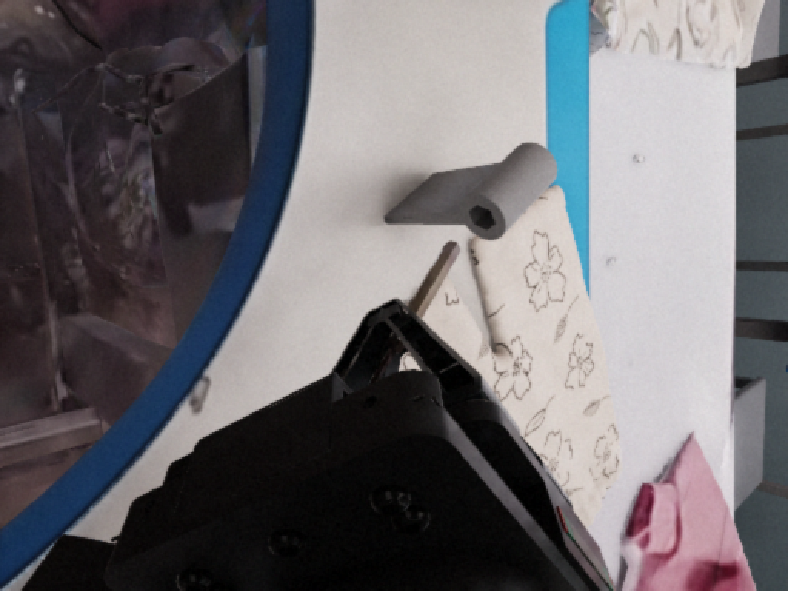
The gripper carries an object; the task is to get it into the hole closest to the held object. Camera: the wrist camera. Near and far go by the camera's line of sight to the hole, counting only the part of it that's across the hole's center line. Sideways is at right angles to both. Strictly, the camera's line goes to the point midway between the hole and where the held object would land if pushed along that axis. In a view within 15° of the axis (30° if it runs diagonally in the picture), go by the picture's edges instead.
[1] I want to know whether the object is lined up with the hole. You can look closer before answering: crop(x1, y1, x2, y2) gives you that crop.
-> crop(360, 150, 520, 310)
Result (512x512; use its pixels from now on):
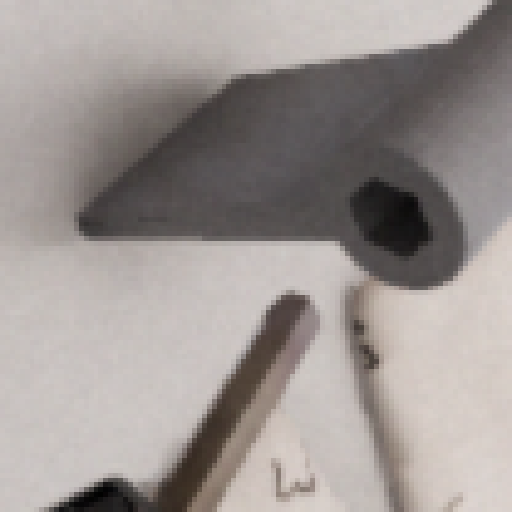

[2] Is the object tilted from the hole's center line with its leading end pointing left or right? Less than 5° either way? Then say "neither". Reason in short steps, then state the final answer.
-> Leading end at (299,308)
20 mm back along its center line: (227,431)
If it were straight, that would be at (196,411)
The difference has a component of 36.1 px right
At about 9.1 px/mm, that's 36.1 / 9.1 = 4.0 mm
Its rear end leans asin(4.0 / 20) = 12° that way, so its leading end points left
Final answer: left

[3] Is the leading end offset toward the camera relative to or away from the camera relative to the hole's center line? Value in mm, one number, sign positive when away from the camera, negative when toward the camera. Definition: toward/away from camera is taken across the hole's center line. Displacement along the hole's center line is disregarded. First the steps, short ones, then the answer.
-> Leading end at (299,308), hole at (389,218)
Gap along the axis ≈ 20.5 mm
Pushed straight in, it lands at (395,211)
Its miss has a component of 9.2 px toward the camera
Scale that way ≈ 5.55 px/mm
Offset = 9.2 / 5.55 = 1.7 mm
Final answer: -1.7

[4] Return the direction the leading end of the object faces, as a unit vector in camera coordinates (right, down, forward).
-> [0.45, -0.73, 0.52]

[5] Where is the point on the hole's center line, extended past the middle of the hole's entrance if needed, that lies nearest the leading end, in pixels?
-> (294,315)
